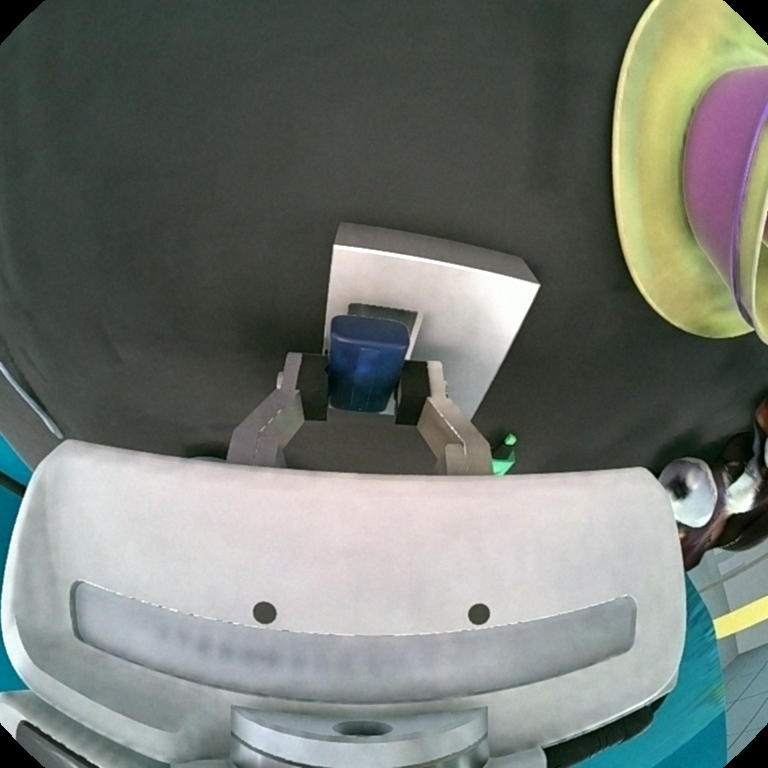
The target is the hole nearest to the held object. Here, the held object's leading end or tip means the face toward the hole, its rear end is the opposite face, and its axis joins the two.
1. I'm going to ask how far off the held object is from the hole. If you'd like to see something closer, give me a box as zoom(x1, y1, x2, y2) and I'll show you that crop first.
zoom(260, 220, 470, 430)
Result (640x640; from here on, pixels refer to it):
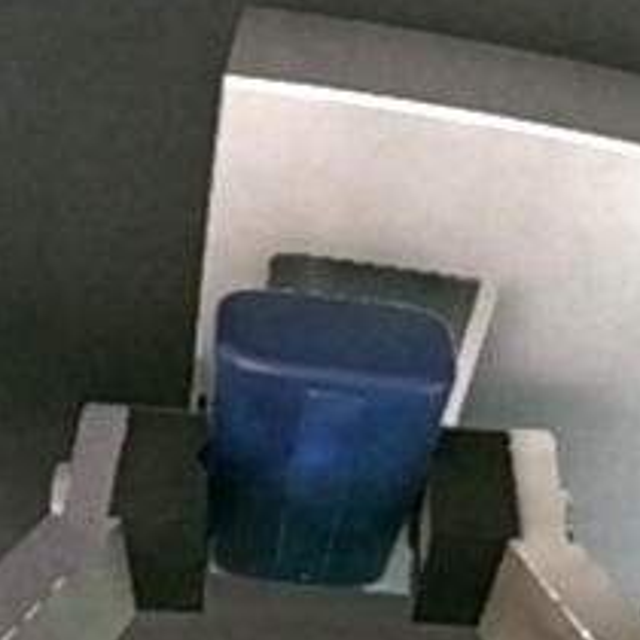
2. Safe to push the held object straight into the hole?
No. Swing the held object's rear end 5° toward the viewer, pivoting on its leading end. Shift the held object 5.2 mm to the right and 3.4 mm away from the viewer. Then guide it straight in.
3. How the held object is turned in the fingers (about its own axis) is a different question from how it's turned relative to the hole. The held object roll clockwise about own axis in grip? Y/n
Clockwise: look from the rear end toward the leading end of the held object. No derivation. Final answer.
Yes
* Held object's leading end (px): (314, 411)
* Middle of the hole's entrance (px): (358, 396)
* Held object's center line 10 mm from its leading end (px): (311, 476)
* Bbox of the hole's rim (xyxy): [238, 249, 500, 516]
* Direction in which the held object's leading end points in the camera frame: [0.00, -0.78, 0.63]
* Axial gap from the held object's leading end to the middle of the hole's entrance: 6.9 mm
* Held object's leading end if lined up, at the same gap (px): (358, 433)
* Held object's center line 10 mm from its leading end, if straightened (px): (311, 470)
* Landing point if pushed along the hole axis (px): (316, 374)
